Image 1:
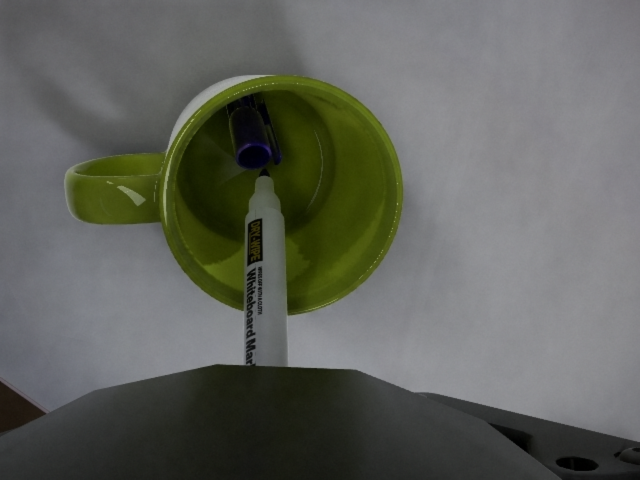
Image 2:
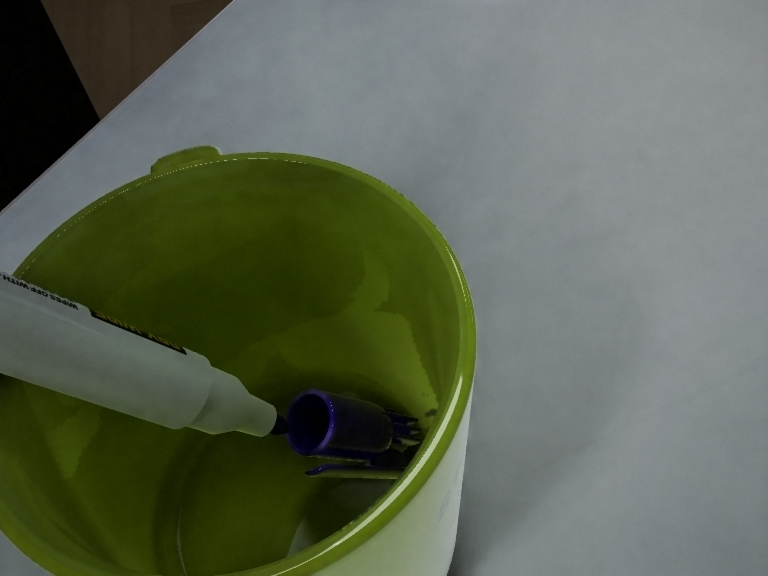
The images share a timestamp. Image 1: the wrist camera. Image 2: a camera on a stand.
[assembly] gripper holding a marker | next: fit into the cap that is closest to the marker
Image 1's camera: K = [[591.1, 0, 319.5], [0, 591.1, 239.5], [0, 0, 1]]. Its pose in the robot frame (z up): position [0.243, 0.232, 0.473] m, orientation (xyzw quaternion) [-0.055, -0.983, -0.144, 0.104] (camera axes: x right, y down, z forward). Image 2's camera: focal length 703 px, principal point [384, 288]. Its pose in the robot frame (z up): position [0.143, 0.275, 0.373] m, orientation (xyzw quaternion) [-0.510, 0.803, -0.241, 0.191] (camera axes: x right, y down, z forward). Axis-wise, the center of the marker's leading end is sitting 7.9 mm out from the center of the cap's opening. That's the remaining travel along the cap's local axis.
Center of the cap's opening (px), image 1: [253, 157]
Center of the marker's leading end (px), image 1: [264, 169]
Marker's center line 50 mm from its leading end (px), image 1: [265, 264]
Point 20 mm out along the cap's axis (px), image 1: [261, 191]
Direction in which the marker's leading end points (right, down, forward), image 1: [-0.07, -0.77, 0.64]
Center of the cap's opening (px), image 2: [308, 421]
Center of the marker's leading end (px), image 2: [289, 429]
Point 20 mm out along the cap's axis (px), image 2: [245, 411]
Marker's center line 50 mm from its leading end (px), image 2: [87, 354]
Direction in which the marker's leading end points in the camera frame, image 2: [0.61, 0.40, 0.68]
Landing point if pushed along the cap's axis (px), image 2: [312, 433]
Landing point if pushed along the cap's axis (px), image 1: [261, 156]
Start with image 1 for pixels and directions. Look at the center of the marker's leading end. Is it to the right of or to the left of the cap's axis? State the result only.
Right
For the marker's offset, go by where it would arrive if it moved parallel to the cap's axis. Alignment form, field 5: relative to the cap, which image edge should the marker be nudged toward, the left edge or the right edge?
Left edge
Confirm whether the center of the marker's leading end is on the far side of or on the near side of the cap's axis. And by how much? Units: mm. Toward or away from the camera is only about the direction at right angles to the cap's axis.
0 mm
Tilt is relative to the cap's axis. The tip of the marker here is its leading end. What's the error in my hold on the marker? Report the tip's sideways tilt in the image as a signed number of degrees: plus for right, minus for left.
8.9°
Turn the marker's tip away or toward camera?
toward
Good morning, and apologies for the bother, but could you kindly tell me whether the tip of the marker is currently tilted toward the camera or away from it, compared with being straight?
Away
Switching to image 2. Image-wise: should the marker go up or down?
Up
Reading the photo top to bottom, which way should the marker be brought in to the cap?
Toward the top
